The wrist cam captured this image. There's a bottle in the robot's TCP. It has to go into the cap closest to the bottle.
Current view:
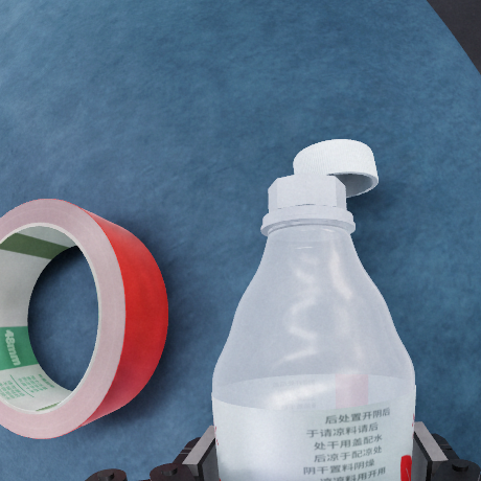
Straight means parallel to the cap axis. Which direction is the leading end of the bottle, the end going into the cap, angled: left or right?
right

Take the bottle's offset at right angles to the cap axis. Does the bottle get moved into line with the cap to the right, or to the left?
right

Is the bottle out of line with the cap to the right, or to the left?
left

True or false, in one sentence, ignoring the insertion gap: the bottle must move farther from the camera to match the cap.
True, it must move farther from the camera.

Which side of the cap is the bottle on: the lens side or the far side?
the lens side

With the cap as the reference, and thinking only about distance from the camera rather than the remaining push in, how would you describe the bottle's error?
Closer to the camera than the target
